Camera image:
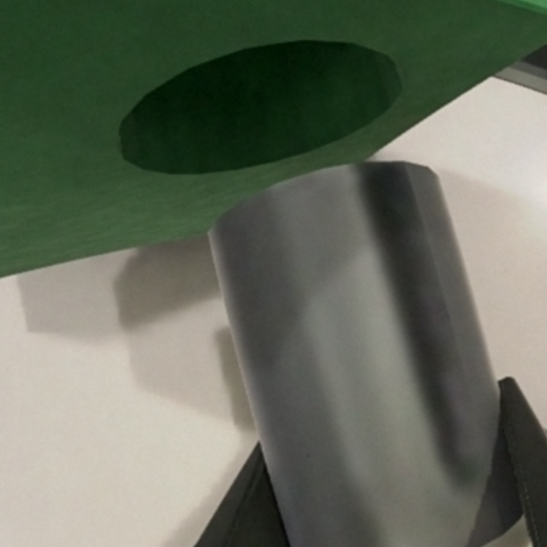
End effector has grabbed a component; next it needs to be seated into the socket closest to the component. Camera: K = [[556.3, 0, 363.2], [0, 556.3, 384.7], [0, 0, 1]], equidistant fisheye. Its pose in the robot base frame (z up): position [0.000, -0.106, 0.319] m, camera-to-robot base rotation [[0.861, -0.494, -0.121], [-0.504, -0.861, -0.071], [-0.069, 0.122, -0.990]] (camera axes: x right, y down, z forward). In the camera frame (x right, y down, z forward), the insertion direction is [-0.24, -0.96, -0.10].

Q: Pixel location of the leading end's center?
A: [324, 212]
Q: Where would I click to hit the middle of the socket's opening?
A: [261, 118]
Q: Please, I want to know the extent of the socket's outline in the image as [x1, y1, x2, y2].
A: [115, 39, 402, 174]
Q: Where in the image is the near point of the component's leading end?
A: [318, 169]
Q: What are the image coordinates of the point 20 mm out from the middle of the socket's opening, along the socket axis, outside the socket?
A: [289, 234]
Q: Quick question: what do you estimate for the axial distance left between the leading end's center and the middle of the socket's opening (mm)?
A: 16
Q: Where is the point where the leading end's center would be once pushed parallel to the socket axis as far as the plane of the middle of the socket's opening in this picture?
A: [303, 130]
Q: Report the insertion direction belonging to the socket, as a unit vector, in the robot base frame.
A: [0.28, 0.96, 0.00]
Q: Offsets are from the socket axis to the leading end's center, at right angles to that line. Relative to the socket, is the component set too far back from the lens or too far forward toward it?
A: Too far back from the lens, 10 mm.
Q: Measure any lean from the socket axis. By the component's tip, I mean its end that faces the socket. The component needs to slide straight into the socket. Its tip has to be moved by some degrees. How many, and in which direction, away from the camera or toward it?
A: 4.6 degrees, toward the camera.
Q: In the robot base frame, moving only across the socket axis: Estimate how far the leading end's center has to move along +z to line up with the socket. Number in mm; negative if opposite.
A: 11
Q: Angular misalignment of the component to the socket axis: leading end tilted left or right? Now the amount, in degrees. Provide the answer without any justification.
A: 0.7° left
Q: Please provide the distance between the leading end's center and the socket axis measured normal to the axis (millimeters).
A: 12
